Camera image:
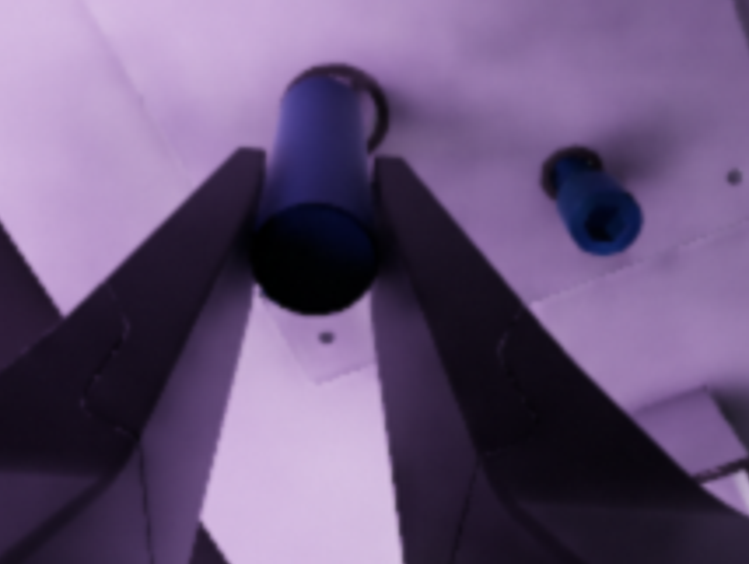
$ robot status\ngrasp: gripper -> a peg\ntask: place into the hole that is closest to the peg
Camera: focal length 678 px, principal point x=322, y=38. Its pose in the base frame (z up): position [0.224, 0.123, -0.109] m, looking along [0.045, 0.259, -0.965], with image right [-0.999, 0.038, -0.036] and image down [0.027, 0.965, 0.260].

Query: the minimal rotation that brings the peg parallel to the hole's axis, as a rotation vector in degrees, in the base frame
[0, 1, 0]
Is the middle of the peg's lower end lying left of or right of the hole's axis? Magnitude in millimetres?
left, 2.4 mm
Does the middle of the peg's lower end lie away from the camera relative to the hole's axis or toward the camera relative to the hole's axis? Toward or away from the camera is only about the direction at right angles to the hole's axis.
toward
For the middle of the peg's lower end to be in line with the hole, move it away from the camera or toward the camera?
away
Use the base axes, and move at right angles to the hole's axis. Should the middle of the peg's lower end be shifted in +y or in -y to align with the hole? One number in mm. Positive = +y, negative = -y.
1.6
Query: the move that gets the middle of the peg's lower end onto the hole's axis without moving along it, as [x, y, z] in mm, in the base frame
[-2.3, 1.6, 0.0]
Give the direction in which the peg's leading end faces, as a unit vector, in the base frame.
[0.02, 0.00, -1.00]
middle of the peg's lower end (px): x=321, y=114
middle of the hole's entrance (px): x=333, y=117
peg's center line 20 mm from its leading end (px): x=319, y=159
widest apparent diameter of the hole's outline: 87 px
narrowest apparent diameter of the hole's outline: 80 px
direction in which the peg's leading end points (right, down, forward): [0.01, -0.26, 0.96]
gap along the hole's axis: 2.4 mm
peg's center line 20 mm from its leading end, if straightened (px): x=316, y=159
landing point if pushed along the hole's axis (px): x=321, y=109
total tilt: 1°
